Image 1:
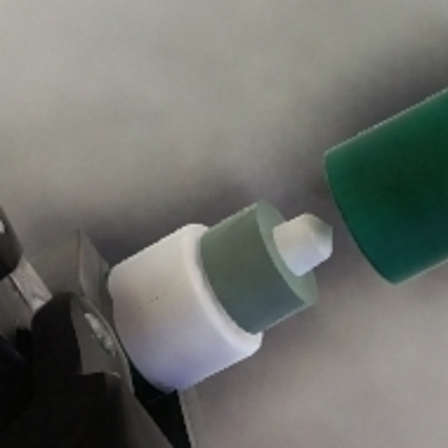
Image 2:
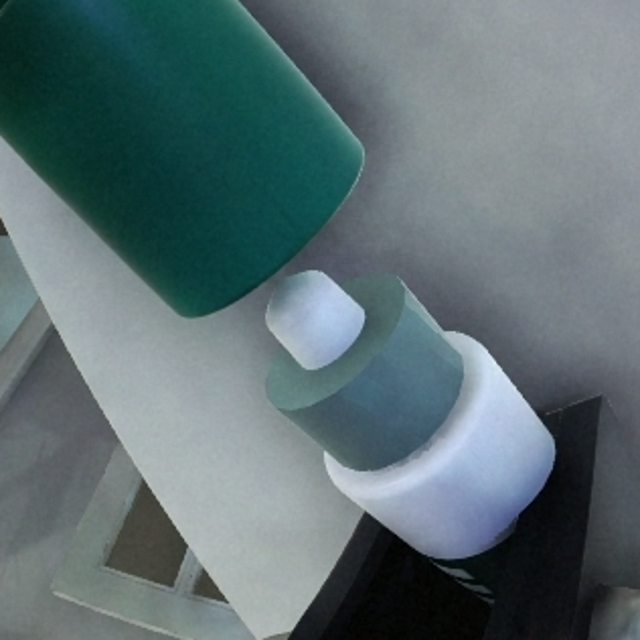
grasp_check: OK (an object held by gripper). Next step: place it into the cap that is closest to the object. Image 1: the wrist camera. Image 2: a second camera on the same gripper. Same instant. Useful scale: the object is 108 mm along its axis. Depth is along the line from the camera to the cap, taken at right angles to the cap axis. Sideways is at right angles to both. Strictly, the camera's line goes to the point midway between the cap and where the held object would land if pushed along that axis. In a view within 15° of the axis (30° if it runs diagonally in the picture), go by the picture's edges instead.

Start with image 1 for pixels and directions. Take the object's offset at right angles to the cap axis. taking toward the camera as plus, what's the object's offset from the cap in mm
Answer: +2.3 mm
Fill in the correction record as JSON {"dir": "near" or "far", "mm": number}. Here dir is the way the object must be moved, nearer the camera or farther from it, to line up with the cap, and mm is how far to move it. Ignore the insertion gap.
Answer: {"dir": "far", "mm": 2.3}
